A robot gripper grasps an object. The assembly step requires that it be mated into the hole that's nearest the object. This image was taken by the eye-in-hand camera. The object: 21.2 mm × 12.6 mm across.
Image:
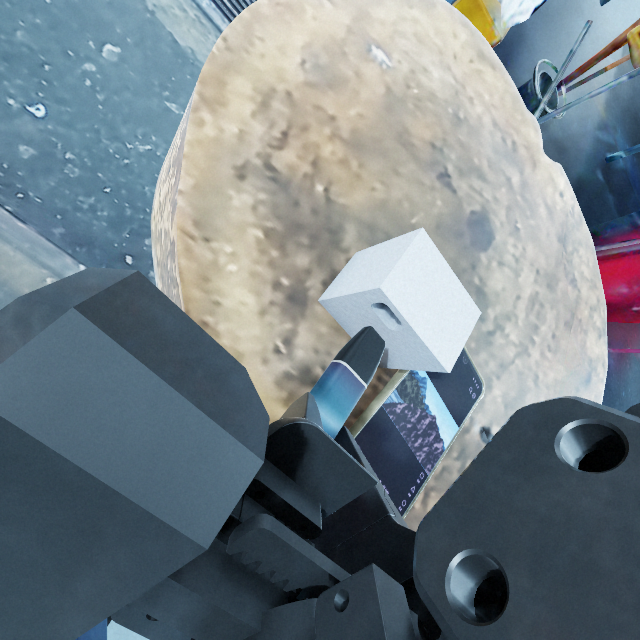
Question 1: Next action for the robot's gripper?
Shift the object 2.4 mm to the far side. Then guide it straight in.
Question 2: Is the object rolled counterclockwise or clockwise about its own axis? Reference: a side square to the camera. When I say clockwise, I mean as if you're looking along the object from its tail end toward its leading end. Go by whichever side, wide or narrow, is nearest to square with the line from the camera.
clockwise
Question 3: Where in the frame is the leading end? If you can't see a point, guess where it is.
(376, 334)
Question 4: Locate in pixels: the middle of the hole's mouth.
(387, 317)
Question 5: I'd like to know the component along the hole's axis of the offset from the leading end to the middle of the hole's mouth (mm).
14.2
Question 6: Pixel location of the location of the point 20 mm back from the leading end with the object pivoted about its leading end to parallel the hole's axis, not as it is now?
(356, 363)
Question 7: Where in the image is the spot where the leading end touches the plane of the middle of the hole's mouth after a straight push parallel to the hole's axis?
(389, 315)
